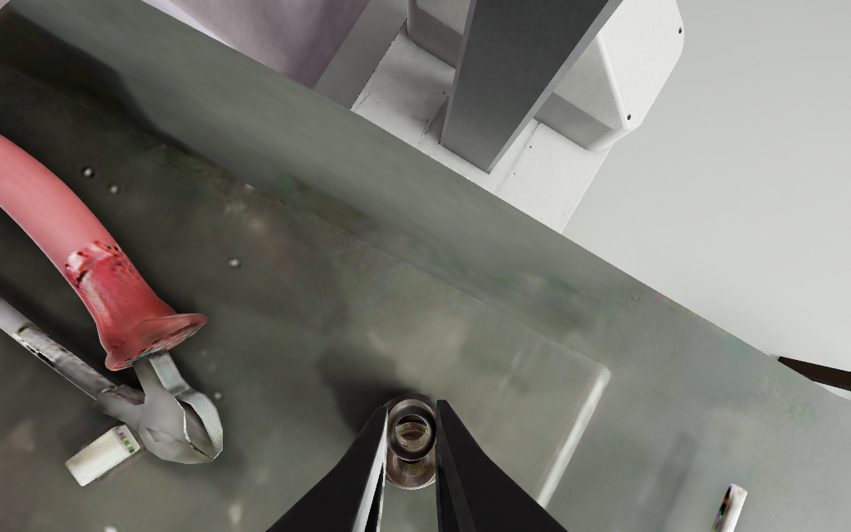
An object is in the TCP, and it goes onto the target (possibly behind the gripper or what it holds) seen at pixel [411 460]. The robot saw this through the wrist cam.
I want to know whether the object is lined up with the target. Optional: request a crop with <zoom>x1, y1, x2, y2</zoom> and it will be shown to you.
<zoom>280, 282, 530, 532</zoom>
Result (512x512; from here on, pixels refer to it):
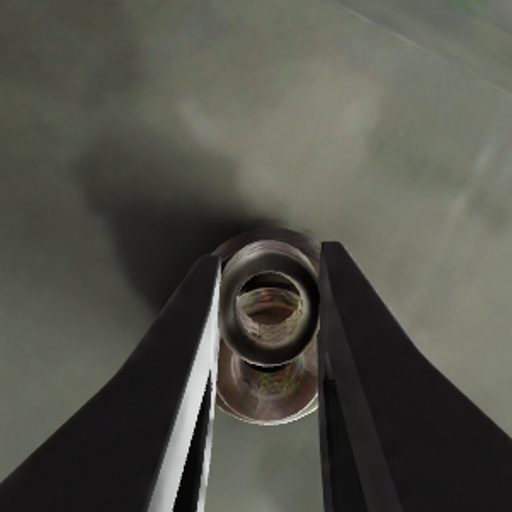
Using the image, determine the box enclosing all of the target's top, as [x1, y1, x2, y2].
[210, 306, 327, 425]
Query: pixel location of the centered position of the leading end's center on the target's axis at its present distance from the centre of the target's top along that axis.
(269, 374)
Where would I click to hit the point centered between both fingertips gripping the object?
(269, 280)
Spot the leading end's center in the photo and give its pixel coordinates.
(269, 291)
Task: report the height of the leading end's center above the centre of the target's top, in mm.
2.5
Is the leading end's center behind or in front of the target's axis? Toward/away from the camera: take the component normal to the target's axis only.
In front
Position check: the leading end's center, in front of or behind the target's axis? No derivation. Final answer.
In front
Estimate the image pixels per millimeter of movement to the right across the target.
6.2
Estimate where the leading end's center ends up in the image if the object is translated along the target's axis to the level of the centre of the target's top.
(269, 285)
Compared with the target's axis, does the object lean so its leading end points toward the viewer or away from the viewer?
Away
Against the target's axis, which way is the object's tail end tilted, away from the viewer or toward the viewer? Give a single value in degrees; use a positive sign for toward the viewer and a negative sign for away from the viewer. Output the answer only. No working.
8.0
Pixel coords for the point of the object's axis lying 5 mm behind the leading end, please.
(269, 301)
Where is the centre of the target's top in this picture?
(269, 365)
